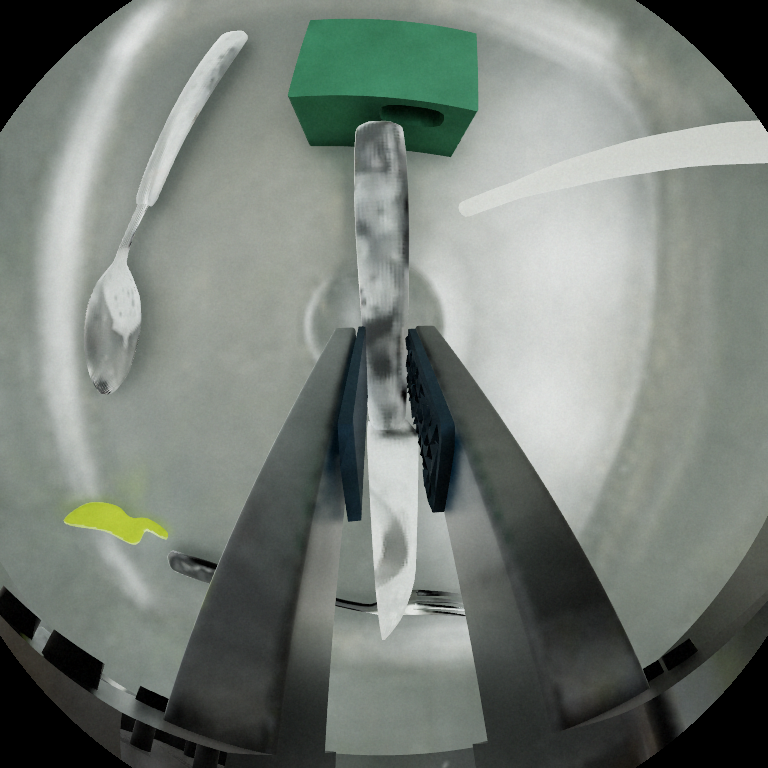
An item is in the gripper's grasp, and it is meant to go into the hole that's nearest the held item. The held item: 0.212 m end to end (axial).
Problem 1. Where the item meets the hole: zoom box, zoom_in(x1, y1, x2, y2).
zoom_in(290, 30, 530, 270)
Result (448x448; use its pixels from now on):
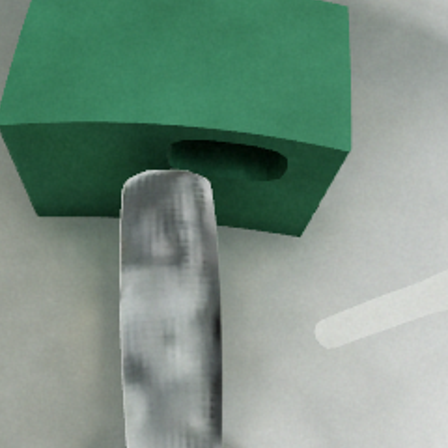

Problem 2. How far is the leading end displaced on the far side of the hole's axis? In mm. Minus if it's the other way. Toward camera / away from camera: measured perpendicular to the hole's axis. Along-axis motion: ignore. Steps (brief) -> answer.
Leading end at [166, 175], hole at [227, 160]
Gap along the axis ≈ 3.1 mm
Pushed straight in, it lands at [168, 162]
Its miss has a component of 7.2 px further from the camera
Scale that way ≈ 2.81 px/mm
Offset = 7.2 / 2.81 = 2.6 mm
Answer: +2.6

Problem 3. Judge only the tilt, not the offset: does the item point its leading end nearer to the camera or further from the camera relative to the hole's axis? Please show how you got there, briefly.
Leading end at [166, 175]
30 mm back along its center line: [170, 318]
If it were straight, that would be at [150, 321]
The difference has a component of 4.0 px nearer to the camera
At about 1.8 px/mm, that's 4.0 / 1.8 = 2.2 mm
Its back end leans asin(2.2 / 30) = 4° that way, so its leading end points further from the camera
Answer: further

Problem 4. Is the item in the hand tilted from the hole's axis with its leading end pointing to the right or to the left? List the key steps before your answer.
Leading end at [166, 175]
30 mm back along its center line: [170, 318]
If it were straight, that would be at [150, 321]
The difference has a component of 20.2 px to the right
At about 6.1 px/mm, that's 20.2 / 6.1 = 3.3 mm
Its back end leans asin(3.3 / 30) = 6° that way, so its leading end points to the left
Answer: left
